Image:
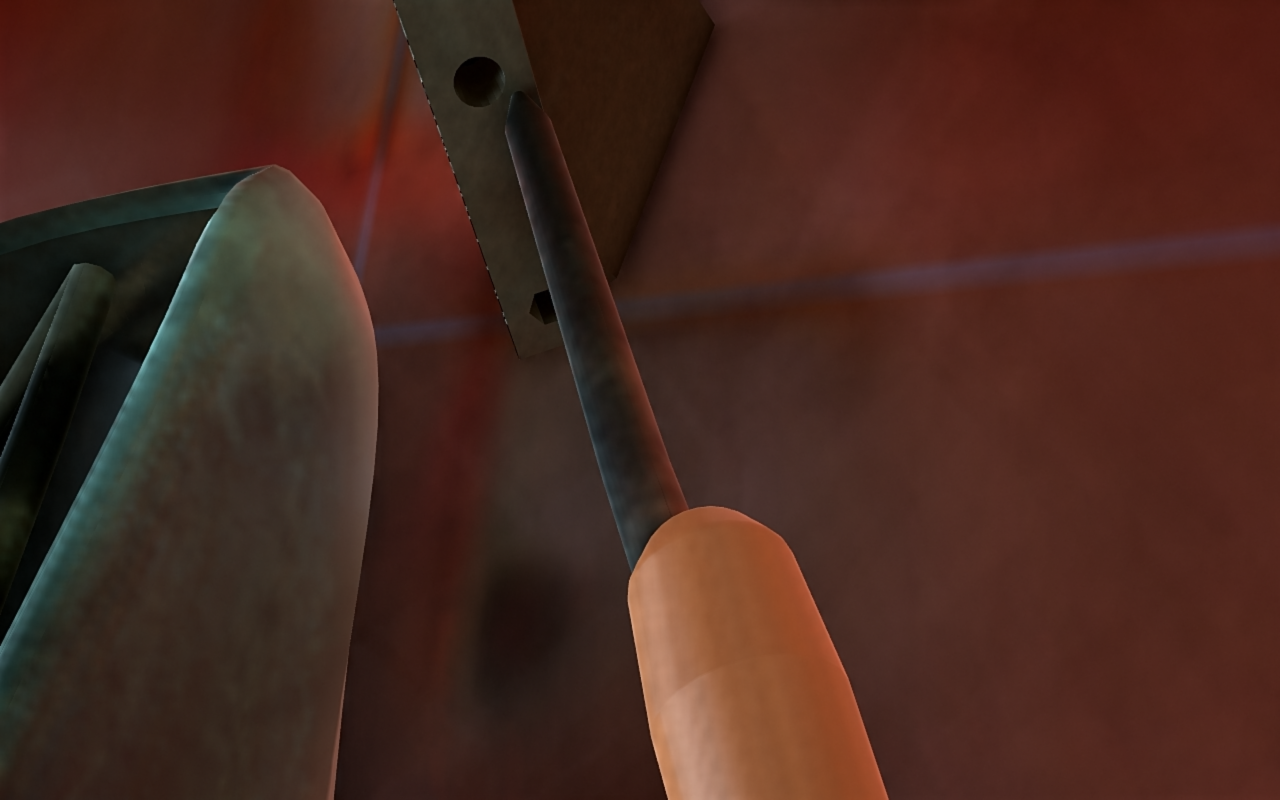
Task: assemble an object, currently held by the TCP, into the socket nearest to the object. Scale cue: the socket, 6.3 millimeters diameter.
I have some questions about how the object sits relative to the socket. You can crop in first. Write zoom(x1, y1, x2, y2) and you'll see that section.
zoom(420, 20, 640, 240)
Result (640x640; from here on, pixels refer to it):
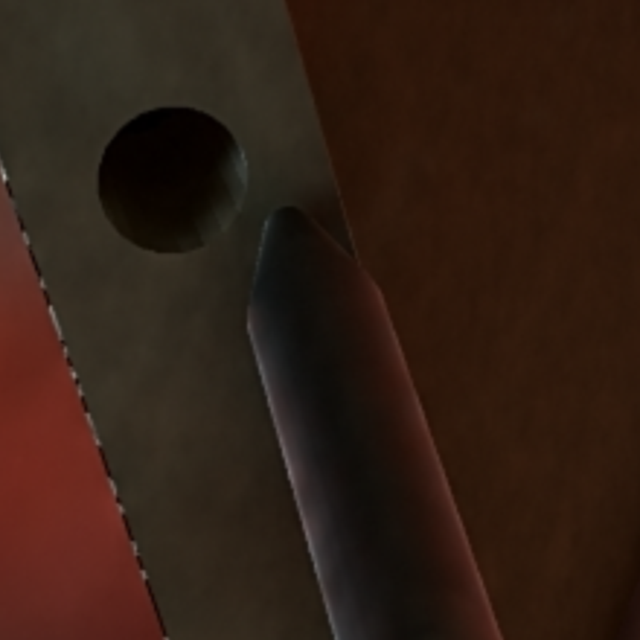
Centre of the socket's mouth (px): [173, 181]
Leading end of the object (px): [288, 227]
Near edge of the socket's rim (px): [140, 113]
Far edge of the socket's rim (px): [204, 247]
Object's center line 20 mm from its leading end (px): [358, 472]
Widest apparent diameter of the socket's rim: 152 px
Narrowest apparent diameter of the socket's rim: 145 px
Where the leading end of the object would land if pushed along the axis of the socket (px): [284, 219]
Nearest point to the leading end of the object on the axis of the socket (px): [176, 189]
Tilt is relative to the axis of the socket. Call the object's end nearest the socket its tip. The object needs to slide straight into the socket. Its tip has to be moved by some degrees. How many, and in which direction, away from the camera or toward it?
4 degrees, away from the camera.
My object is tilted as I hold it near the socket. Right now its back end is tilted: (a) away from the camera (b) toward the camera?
a
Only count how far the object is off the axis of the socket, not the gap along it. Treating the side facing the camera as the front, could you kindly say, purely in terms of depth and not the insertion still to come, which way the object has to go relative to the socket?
Toward the front
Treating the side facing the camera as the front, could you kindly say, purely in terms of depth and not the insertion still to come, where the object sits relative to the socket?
Behind it
